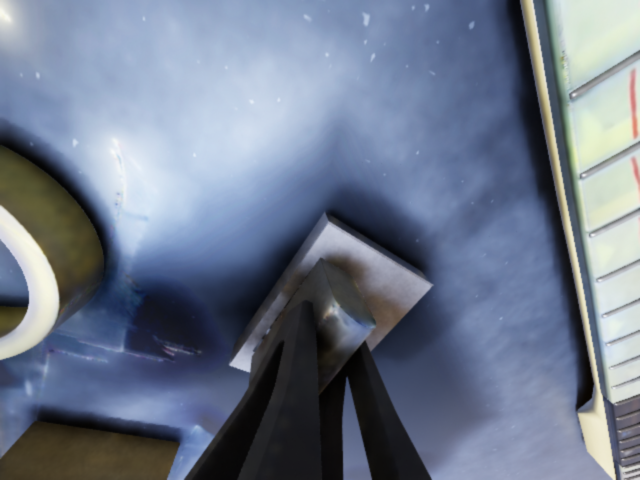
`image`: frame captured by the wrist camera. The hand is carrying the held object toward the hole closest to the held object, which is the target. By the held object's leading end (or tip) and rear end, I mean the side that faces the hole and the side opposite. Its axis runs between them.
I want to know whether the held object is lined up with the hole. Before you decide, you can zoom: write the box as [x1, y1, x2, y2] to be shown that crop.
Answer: [200, 220, 400, 420]
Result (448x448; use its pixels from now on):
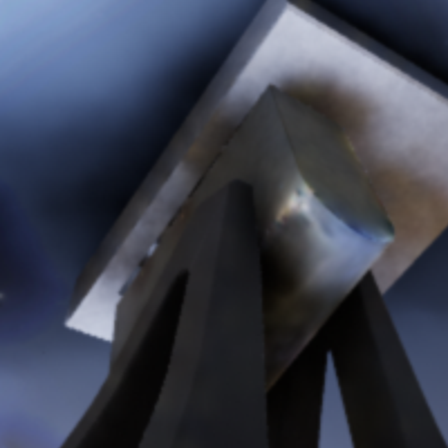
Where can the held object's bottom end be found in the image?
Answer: (226, 218)
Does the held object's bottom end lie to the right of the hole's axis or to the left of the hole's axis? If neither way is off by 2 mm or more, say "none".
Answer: none
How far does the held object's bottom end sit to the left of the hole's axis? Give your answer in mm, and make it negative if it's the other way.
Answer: 0.4
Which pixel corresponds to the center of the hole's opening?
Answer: (228, 216)
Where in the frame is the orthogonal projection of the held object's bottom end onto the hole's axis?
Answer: (228, 227)
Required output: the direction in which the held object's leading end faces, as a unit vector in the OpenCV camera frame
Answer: [-0.17, -0.41, 0.90]
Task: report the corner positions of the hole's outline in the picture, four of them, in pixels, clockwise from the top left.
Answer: (269, 83), (352, 128), (194, 324), (115, 295)
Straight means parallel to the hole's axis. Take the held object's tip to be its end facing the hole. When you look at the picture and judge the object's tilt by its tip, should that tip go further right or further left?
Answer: The tip should go further right.
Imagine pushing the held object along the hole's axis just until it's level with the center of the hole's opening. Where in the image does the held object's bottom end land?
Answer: (226, 208)
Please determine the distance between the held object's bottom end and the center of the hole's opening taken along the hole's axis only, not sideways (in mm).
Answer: 3.2 mm
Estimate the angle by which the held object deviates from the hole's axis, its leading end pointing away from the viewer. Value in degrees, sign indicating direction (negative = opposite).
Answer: 0
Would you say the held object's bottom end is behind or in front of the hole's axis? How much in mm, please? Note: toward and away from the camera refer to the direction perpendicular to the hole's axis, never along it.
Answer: In front, 2.4 mm
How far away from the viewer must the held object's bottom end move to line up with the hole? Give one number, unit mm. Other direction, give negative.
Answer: 2.4
